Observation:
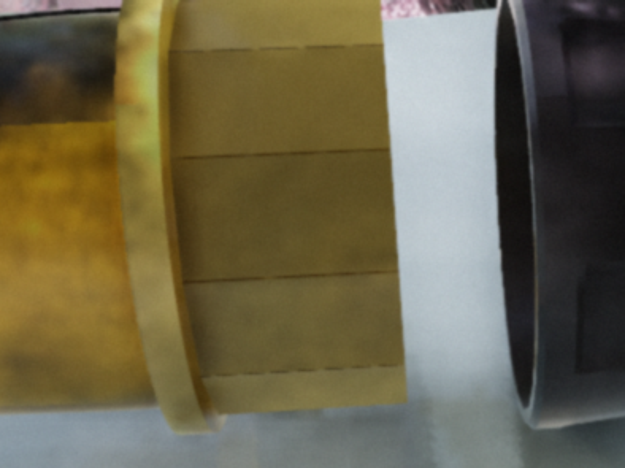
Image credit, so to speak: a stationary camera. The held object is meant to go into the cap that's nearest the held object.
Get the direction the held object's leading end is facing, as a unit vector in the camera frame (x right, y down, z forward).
[0.99, -0.07, 0.11]

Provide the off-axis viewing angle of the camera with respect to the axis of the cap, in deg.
85

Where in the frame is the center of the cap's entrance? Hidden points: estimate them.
(513, 209)

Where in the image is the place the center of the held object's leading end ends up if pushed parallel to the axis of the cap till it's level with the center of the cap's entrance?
(514, 198)

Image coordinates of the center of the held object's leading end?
(394, 203)

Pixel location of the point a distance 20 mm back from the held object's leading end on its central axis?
(217, 212)

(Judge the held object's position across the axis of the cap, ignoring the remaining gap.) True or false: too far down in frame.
False

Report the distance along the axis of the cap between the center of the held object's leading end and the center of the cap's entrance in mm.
13.8 mm

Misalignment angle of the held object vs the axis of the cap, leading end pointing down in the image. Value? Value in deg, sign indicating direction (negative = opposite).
0
